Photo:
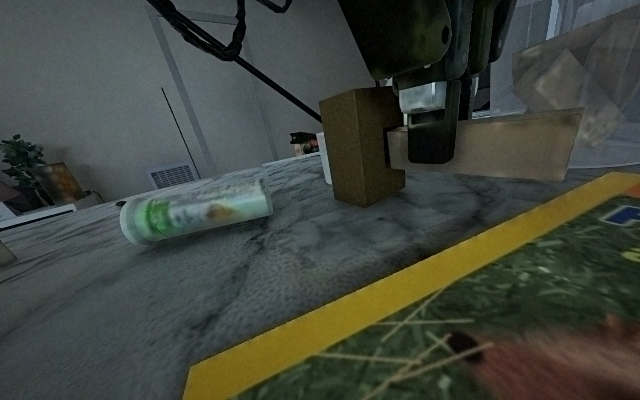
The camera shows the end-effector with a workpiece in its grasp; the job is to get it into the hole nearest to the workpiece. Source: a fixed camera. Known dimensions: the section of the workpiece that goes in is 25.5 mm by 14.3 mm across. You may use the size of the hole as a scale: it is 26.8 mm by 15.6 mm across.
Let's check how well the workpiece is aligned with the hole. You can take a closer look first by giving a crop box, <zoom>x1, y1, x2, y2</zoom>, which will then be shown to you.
<zoom>330, 0, 610, 280</zoom>
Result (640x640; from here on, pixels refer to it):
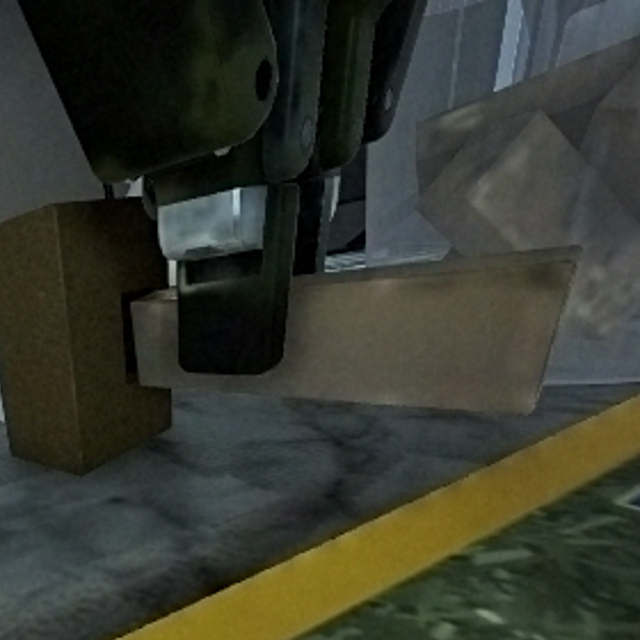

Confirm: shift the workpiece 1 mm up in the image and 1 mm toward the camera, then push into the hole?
Not yet. Twist the workpiece 7 deg clockwise, as seen from its tail end. Then make that move, and push it straight in.

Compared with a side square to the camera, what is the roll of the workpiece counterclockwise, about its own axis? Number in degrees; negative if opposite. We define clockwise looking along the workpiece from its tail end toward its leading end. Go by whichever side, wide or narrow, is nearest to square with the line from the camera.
18

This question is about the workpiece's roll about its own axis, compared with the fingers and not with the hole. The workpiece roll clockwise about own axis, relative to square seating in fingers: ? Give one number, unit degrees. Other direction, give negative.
-6
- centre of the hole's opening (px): (140, 336)
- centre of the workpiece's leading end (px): (147, 338)
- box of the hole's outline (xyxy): [120, 285, 157, 387]
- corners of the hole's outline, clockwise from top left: (120, 293), (153, 285), (157, 373), (126, 387)
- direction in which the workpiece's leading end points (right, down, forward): [-0.60, -0.19, 0.77]
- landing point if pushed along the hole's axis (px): (142, 339)
